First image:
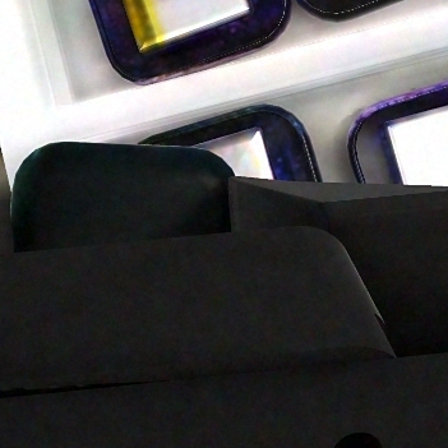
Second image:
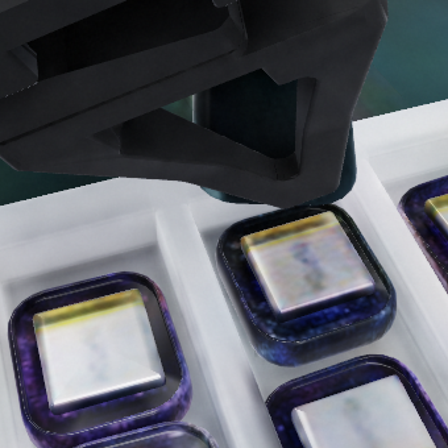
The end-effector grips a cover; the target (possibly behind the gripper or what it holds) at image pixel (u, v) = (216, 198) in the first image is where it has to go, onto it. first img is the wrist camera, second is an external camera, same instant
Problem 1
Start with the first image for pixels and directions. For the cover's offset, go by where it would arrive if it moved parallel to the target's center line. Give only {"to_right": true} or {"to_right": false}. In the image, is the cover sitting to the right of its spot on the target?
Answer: {"to_right": false}

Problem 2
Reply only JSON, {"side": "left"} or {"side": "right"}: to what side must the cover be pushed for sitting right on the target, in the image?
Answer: {"side": "right"}

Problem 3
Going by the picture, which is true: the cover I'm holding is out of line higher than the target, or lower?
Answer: lower

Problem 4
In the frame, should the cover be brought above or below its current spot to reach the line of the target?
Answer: Above

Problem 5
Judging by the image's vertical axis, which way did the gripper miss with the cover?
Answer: Down

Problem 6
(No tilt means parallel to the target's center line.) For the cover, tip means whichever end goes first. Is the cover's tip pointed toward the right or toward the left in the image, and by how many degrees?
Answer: Toward the left, 12°

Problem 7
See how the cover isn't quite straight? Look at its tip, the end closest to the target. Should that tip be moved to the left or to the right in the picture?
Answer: Right

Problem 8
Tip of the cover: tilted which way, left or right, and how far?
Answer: 12° to the left

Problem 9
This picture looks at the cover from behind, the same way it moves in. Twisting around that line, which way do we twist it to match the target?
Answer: Counterclockwise.

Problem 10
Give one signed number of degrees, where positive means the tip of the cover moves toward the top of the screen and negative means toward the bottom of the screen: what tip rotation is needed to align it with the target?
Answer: 5

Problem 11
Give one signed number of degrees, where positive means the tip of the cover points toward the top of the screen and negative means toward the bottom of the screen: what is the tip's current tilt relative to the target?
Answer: -5

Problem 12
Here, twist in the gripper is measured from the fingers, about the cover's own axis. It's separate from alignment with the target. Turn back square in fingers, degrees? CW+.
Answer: -8°
